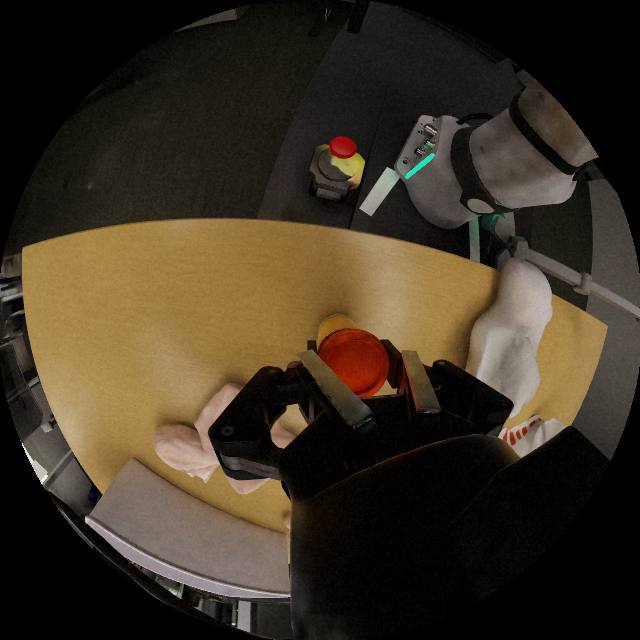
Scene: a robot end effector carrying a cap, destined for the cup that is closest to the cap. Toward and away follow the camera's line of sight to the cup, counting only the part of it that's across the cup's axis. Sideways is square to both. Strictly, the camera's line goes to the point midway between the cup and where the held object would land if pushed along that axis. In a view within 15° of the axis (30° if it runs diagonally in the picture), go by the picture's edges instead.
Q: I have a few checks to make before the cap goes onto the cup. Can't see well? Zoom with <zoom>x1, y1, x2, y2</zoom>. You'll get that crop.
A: <zoom>280, 310, 400, 430</zoom>
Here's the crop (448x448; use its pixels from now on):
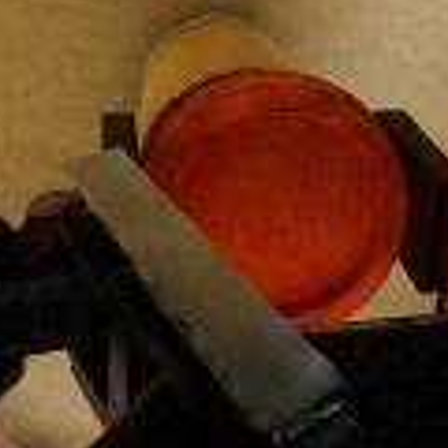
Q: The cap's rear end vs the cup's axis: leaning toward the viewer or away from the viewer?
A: Toward
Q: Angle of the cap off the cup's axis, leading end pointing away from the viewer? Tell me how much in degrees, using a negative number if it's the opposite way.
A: 9
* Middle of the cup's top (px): (248, 169)
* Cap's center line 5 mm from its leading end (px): (276, 214)
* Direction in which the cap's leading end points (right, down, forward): [-0.09, -0.08, 0.99]
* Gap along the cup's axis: 19.2 mm
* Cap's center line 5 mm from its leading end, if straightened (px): (276, 219)
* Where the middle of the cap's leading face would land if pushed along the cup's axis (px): (248, 167)
